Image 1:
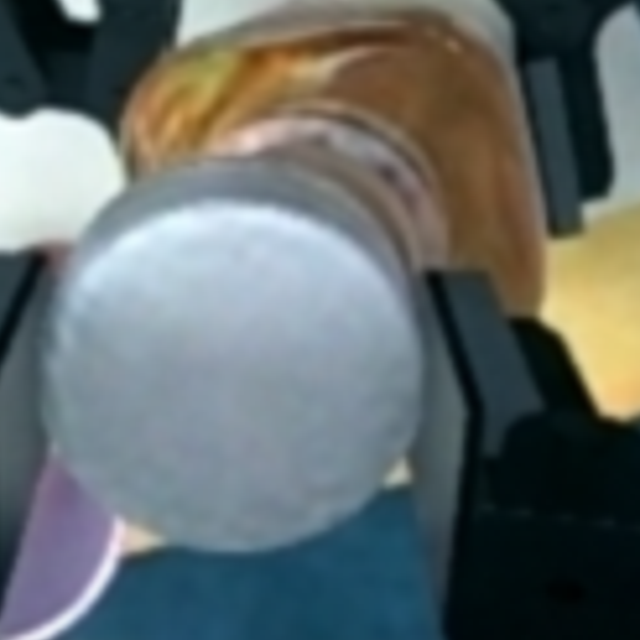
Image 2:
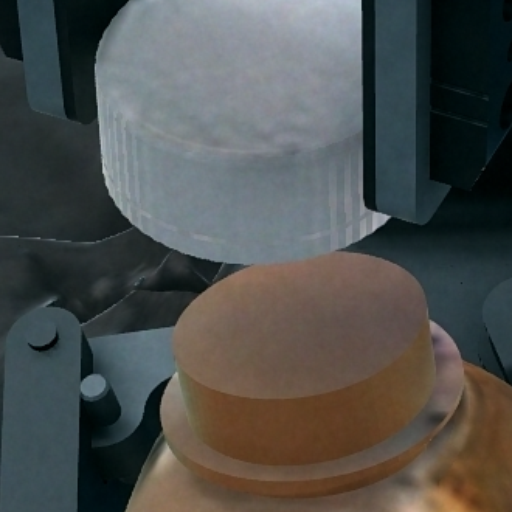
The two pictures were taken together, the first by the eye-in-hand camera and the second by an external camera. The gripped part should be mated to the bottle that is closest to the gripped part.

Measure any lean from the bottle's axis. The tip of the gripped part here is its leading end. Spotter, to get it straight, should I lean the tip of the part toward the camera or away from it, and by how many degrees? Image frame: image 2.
Toward the camera, 11°

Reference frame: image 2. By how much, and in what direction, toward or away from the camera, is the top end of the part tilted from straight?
11° toward the camera

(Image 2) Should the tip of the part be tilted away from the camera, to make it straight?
No

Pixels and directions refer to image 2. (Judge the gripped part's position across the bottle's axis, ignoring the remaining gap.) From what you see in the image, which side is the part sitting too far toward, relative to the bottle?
The left

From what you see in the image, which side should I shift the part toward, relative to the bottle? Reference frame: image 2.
The right

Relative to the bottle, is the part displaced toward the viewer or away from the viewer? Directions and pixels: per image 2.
Away from the viewer

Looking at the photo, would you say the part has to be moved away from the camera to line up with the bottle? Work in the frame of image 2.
No

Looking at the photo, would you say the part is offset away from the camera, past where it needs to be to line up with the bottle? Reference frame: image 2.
Yes

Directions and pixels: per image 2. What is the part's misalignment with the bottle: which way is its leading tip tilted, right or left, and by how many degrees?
Left, 6 degrees

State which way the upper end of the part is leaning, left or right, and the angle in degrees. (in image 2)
Right, 6 degrees
